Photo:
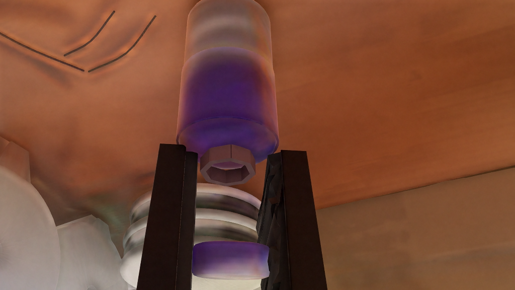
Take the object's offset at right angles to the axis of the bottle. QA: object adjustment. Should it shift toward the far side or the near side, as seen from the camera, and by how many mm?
Near side, 3.4 mm
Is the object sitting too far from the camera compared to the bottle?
Yes
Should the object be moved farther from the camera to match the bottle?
No
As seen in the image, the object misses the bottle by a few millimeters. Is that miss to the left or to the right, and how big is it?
To the right, 1.0 mm
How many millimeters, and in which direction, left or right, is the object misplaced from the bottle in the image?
1.0 mm, right
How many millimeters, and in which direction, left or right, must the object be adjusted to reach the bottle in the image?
1.0 mm, left
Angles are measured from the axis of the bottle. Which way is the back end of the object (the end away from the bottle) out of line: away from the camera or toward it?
Away from the camera
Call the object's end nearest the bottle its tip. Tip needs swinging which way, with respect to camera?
Away from the camera.
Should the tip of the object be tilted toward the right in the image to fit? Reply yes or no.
no
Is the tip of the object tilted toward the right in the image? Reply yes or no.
yes
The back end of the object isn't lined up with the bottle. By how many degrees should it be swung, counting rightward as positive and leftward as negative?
+2°
